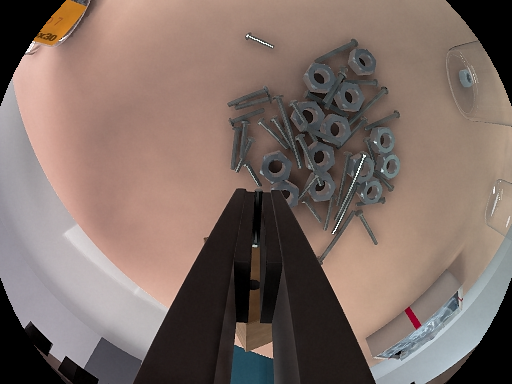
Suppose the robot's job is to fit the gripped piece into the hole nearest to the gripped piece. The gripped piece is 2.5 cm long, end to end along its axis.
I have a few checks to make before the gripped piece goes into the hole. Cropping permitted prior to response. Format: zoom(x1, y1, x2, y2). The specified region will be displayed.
zoom(160, 130, 340, 310)
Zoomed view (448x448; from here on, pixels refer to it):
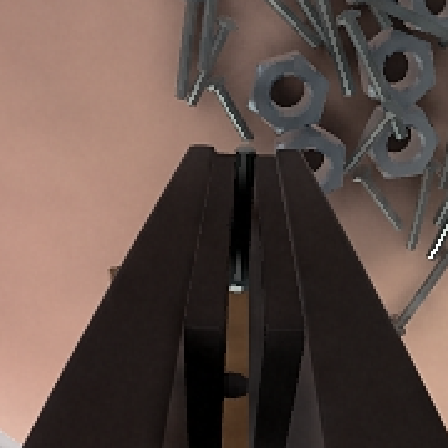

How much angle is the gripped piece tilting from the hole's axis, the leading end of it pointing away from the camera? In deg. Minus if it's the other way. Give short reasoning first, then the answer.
Leading end at (238, 288)
20 mm back along its center line: (244, 177)
If it were straight, that would be at (243, 178)
The difference has a component of 1.1 px further from the camera
At about 2.37 px/mm, that's 1.1 / 2.37 = 0.5 mm
Its rear end leans asin(0.5 / 20) = 1° that way, so its leading end points nearer to the camera
Answer: -1

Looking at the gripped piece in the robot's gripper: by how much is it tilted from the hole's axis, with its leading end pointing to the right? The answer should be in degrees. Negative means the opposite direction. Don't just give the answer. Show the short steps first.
Leading end at (238, 288)
20 mm back along its center line: (244, 177)
If it were straight, that would be at (243, 178)
The difference has a component of 0.1 px to the right
At about 6.62 px/mm, that's 0.1 / 6.62 = 0.0 mm
Its rear end leans asin(0.0 / 20) = 0° that way
Answer: 0

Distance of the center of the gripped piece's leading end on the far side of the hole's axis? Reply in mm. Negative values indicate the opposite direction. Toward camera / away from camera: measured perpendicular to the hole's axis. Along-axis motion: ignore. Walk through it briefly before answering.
Leading end at (238, 288), hole at (231, 385)
Gap along the axis ≈ 21.7 mm
Pushed straight in, it lands at (233, 377)
Its miss has a component of 7.5 px further from the camera
Scale that way ≈ 3.61 px/mm
Offset = 7.5 / 3.61 = 2.1 mm
Answer: +2.1

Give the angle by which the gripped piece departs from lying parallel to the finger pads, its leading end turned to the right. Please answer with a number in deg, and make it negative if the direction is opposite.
0

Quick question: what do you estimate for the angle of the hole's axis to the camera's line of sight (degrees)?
43 deg

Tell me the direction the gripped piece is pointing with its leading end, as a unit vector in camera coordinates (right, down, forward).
[-0.04, 0.96, 0.29]

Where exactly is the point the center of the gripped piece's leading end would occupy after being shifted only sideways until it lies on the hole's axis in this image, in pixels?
(236, 295)
